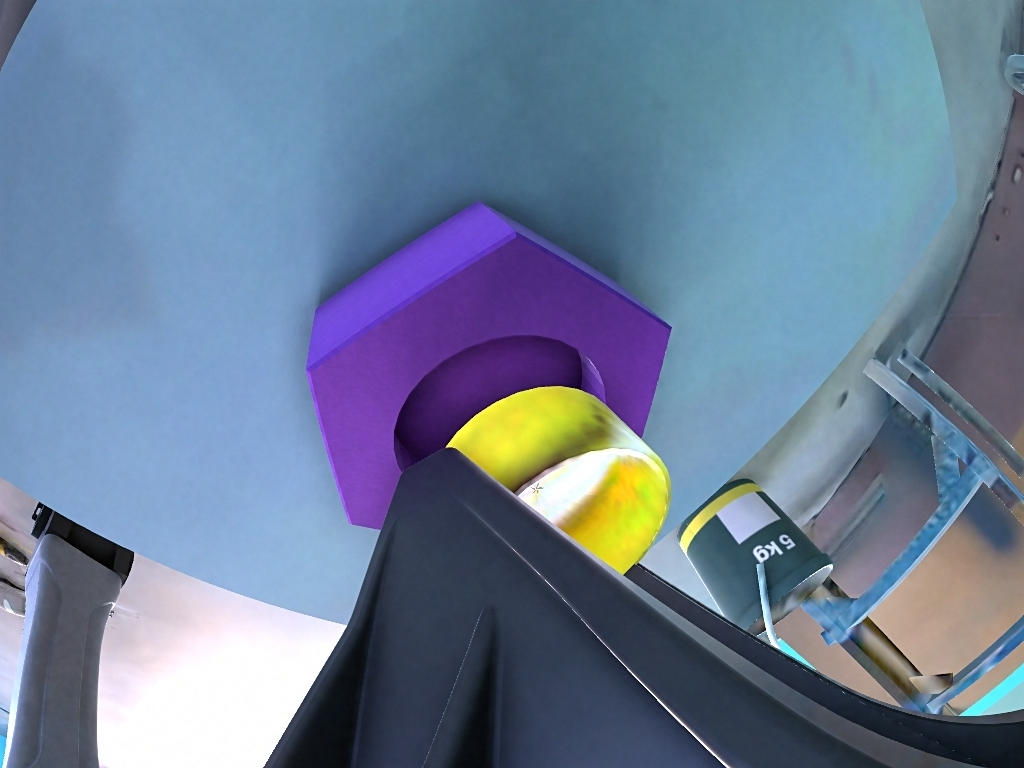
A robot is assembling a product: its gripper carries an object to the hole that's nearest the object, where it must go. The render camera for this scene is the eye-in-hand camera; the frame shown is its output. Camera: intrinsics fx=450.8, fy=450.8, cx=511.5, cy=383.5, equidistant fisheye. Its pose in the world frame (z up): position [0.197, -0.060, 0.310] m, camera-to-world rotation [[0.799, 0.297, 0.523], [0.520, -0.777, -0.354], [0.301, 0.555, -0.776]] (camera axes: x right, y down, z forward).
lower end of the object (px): x=530, y=480
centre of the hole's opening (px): x=505, y=434
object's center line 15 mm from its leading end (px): x=568, y=533
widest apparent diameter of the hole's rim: 221 px
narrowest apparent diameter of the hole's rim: 161 px
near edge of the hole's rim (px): x=465, y=347
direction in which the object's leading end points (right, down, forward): [-0.38, -0.40, 0.83]
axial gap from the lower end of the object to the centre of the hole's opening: 5.8 mm
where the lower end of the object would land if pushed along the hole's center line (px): x=520, y=458

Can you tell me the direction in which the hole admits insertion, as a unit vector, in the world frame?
[0.00, 0.00, -1.00]

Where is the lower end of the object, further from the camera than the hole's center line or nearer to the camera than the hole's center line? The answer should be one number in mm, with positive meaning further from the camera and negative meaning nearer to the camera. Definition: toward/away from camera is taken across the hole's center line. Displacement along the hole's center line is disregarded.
7.7

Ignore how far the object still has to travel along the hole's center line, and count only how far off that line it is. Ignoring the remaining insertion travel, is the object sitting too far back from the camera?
Yes.

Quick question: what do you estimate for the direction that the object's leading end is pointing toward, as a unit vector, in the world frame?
[0.02, -0.18, -0.98]

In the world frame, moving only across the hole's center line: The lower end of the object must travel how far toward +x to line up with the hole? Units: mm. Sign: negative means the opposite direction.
-6.4

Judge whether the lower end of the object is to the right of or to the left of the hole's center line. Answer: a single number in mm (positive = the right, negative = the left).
0.6

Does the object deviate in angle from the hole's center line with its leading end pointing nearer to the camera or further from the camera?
further

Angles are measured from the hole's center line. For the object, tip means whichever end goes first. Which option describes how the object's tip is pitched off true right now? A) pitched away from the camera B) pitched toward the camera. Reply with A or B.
A

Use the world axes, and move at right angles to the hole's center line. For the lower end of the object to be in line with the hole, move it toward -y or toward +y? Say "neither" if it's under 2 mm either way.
+y
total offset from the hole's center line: 7.8 mm
